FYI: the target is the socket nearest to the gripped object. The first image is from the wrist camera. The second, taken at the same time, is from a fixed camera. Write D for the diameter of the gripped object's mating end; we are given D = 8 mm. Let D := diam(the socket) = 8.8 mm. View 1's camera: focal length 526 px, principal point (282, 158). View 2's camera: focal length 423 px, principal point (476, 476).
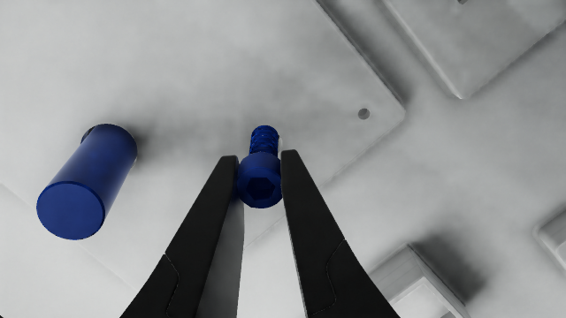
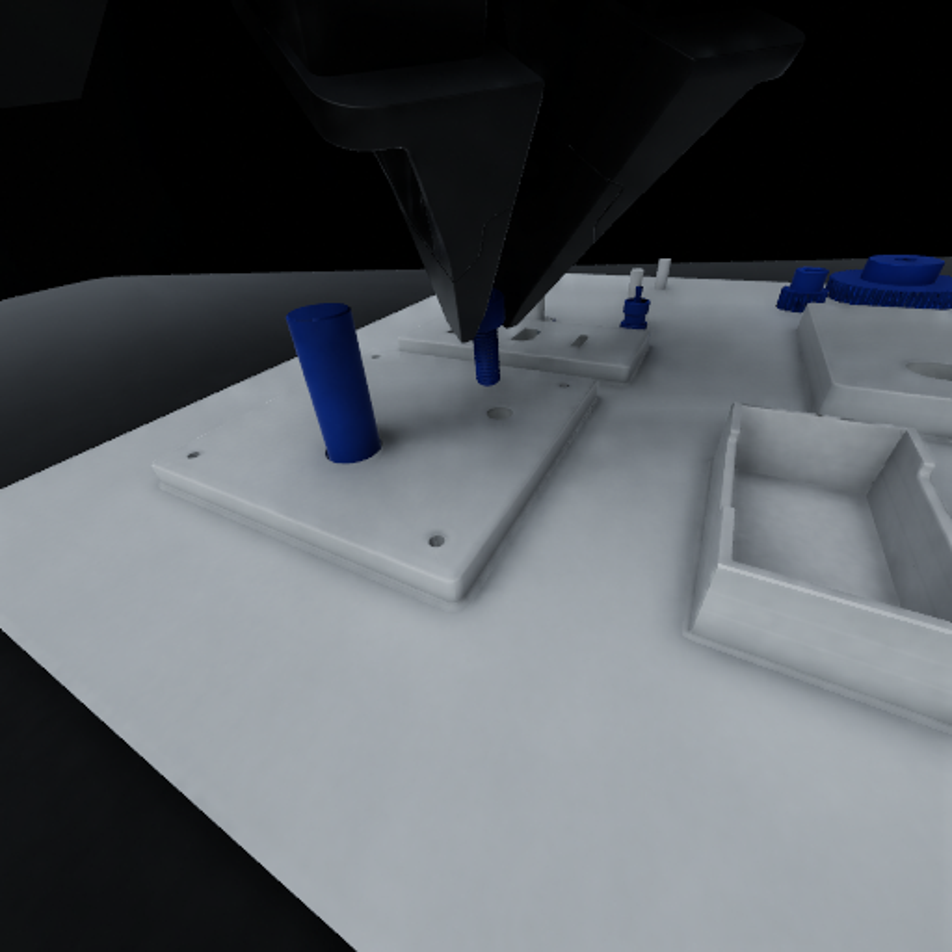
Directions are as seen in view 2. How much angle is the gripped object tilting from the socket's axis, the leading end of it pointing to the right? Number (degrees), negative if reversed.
1
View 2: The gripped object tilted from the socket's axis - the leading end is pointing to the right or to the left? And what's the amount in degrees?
Right, 1°
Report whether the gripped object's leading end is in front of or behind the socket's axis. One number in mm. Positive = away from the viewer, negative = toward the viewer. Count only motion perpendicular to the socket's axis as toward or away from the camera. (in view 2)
5.2
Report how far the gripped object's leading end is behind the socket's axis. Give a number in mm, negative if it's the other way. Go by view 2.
5.2
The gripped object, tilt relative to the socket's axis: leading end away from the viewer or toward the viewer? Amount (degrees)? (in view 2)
Away, 10°
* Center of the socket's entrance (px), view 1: (267, 144)
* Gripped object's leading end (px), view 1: (264, 136)
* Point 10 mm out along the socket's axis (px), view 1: (269, 155)
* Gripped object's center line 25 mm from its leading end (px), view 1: (261, 181)
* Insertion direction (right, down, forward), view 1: [-0.07, -0.37, 0.93]
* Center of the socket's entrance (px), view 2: (499, 412)
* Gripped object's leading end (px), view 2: (488, 379)
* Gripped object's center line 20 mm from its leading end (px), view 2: (484, 322)
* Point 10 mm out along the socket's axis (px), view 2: (499, 385)
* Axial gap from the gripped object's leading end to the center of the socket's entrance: 10.0 mm
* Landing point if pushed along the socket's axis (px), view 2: (489, 406)
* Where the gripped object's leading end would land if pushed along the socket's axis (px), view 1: (263, 125)
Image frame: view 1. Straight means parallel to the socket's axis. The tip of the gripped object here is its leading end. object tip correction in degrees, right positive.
-6
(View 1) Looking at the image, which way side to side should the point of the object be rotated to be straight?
Left
